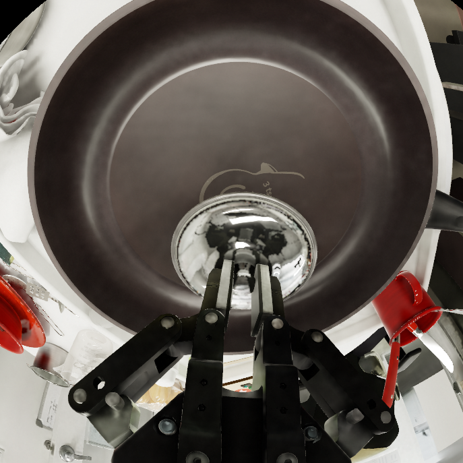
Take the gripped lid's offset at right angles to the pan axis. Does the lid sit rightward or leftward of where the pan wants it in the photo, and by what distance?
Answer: Leftward, 5 mm
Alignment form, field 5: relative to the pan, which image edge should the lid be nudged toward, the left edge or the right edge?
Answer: Right edge
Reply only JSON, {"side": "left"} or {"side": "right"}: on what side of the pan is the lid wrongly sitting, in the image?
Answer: {"side": "left"}
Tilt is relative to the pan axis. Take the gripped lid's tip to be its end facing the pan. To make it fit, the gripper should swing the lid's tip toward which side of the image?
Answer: Left
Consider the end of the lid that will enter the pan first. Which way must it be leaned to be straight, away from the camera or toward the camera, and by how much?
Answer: Toward the camera, 2°
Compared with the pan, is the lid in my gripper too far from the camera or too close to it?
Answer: It's too far from the camera.
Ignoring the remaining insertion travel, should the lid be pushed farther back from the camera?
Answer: No.
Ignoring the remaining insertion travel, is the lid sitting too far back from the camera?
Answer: Yes.
